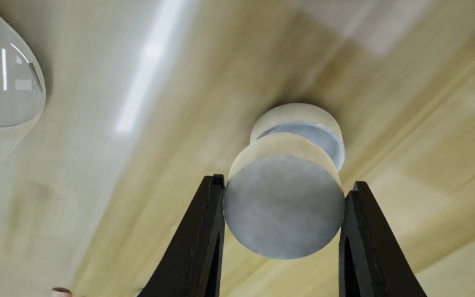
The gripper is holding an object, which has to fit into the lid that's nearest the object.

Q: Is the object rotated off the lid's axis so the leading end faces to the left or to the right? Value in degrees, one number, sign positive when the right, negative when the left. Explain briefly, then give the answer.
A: Leading end at (282, 173)
20 mm back along its center line: (282, 203)
If it were straight, that would be at (284, 222)
The difference has a component of 0.4 px to the left
At about 3.49 px/mm, that's 0.4 / 3.49 = 0.1 mm
Its rear end leans asin(0.1 / 20) = 0° that way
Answer: 0
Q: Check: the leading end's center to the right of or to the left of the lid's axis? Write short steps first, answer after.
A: Leading end at (282, 173), lid at (296, 158)
Gap along the axis ≈ 10.1 mm
Pushed straight in, it lands at (282, 152)
Its miss has a component of 14.1 px to the left
Scale that way ≈ 2.86 px/mm
Offset = 14.1 / 2.86 = 4.9 mm
Answer: left
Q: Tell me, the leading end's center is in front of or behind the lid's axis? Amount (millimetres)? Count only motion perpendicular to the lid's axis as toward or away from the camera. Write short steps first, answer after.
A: Leading end at (282, 173), lid at (296, 158)
Gap along the axis ≈ 10.1 mm
Pushed straight in, it lands at (282, 152)
Its miss has a component of 6.7 px toward the viewer
Scale that way ≈ 2.09 px/mm
Offset = 6.7 / 2.09 = 3.2 mm
Answer: 3.2 mm in front
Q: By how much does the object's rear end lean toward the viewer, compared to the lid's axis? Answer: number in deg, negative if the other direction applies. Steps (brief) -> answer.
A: If it were straight, the object would be seen about 45° from end-on
It's seen about 25° from end-on
Its rear end leans 45 - 25 = 20° toward the viewer, so its leading end points away from the viewer
Answer: 20
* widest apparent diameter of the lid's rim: 88 px
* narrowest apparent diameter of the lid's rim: 64 px
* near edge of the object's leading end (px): (280, 132)
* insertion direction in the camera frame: [0.06, -0.66, 0.75]
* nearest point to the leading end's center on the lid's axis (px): (298, 179)
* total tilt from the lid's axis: 20°
